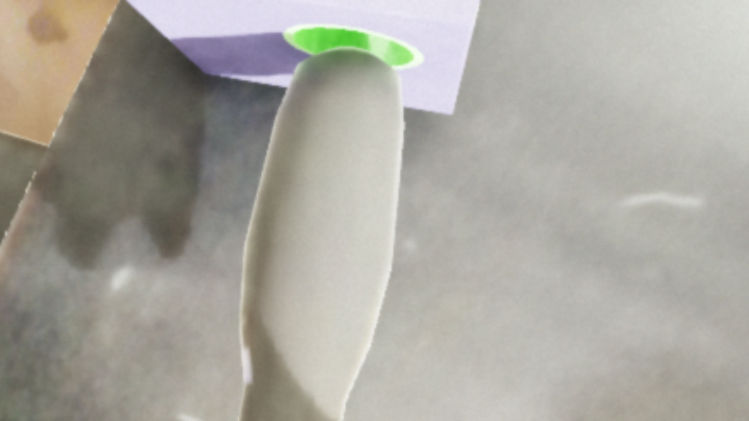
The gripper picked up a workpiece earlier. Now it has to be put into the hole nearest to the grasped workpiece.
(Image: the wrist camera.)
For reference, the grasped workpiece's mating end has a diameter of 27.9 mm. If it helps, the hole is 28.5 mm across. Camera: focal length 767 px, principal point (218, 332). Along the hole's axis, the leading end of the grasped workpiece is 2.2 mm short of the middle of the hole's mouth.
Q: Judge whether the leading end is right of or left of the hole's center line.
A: right

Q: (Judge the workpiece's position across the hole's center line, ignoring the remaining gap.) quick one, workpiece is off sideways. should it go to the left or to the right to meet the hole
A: to the left

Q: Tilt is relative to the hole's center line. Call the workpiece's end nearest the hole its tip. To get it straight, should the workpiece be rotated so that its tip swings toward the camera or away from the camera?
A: Toward the camera

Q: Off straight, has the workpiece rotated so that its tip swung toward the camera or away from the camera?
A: Away from the camera

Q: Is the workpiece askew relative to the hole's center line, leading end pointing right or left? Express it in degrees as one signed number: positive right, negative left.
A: -1

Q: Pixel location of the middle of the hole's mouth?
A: (352, 48)

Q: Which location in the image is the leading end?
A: (352, 60)

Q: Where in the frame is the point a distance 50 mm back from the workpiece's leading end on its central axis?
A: (310, 265)

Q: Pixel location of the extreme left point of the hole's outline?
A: (291, 36)

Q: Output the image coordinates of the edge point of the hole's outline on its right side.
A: (414, 59)

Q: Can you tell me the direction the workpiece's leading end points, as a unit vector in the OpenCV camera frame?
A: [0.21, -0.97, 0.10]

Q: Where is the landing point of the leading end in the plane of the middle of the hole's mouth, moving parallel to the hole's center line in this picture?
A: (354, 50)

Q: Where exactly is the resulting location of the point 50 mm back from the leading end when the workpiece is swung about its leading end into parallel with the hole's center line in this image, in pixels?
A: (305, 268)

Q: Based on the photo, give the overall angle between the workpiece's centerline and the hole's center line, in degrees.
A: 13°
